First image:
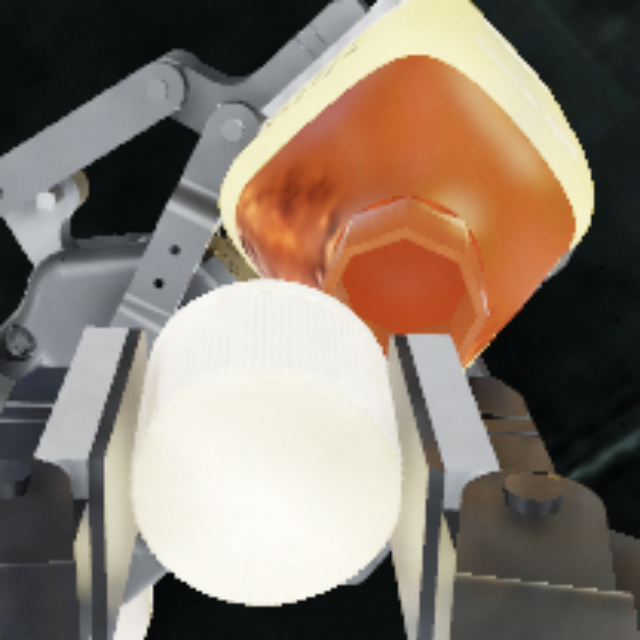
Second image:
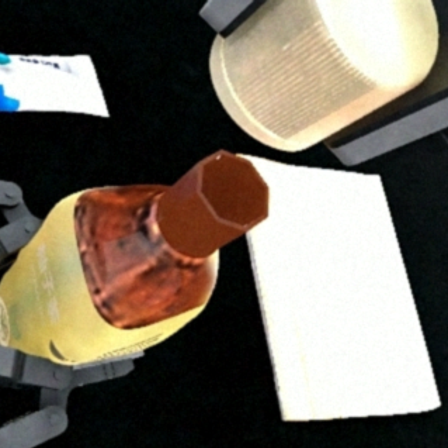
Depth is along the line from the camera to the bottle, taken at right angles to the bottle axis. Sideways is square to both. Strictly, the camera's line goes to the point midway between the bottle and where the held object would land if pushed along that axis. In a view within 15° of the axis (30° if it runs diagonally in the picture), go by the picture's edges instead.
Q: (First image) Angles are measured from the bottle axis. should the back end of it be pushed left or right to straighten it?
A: left
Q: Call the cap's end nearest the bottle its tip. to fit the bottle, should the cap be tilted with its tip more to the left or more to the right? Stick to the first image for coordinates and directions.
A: right
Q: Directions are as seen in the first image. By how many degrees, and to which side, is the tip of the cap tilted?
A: 7° to the left
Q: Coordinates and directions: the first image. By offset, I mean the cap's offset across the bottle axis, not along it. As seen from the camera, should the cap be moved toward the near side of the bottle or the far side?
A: near
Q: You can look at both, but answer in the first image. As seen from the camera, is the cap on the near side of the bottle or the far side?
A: far
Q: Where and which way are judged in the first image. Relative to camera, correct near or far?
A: Near
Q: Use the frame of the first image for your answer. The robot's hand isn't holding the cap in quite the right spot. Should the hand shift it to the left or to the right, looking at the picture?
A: It should shift it to the right.
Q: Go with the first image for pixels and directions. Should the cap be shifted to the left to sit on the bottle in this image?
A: No
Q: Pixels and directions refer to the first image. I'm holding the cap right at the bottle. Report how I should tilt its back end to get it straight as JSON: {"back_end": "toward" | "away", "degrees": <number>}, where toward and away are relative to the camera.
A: {"back_end": "toward", "degrees": 4}
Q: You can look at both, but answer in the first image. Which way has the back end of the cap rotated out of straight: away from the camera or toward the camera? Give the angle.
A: Away from the camera, 4°
